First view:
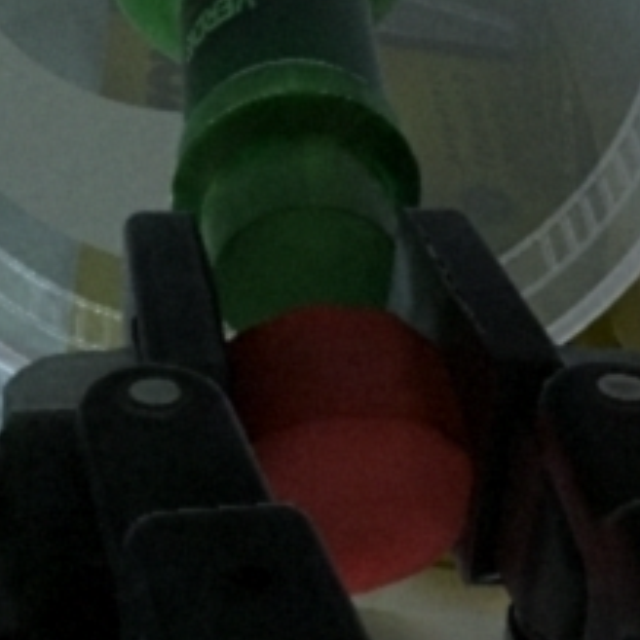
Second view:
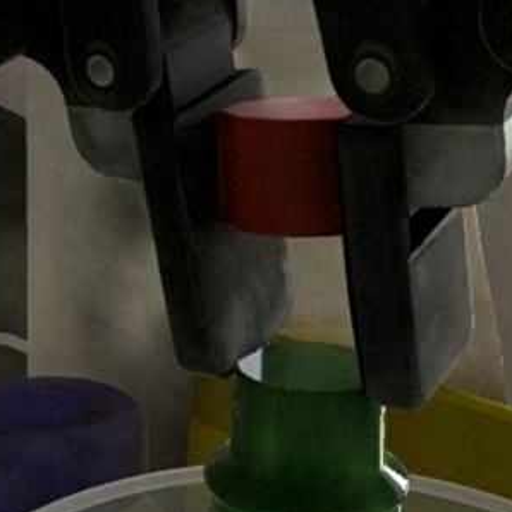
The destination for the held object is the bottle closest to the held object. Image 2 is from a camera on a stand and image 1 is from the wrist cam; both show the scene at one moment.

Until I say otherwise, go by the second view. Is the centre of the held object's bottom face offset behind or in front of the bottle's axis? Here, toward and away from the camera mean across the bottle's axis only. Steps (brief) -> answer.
The second view: leading end at [313, 217], bottle at [311, 364]
The first view: leading end at [319, 399], bottle at [306, 284]
Let g be the gap along the axis, d the offset away from the second view's camera, and s the offset to the right in the second view
s ≈ -0.8 mm
In the second view it looks 18.8 mm out along the axis: 0.94 g + 0.33 d = 18.8
In the first view it looks 10.8 mm out along the axis: 0.63 g + 0.75 d + 0.21 s = 10.8
Solving: g = 21.1 mm, d = -3.1 mm
=> in front
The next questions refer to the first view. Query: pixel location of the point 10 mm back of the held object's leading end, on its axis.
[337, 474]
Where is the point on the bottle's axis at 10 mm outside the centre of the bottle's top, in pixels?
[313, 346]
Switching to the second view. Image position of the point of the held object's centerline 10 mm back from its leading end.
[311, 140]
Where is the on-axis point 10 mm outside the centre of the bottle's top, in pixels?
[315, 293]
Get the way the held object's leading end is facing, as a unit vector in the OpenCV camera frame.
[0.03, 0.98, 0.19]
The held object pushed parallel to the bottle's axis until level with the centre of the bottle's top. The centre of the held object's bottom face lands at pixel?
[304, 372]
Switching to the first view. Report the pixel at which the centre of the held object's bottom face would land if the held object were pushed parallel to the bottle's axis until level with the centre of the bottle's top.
[303, 261]
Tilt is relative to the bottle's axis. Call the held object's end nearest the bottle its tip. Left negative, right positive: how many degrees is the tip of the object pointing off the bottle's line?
-5°
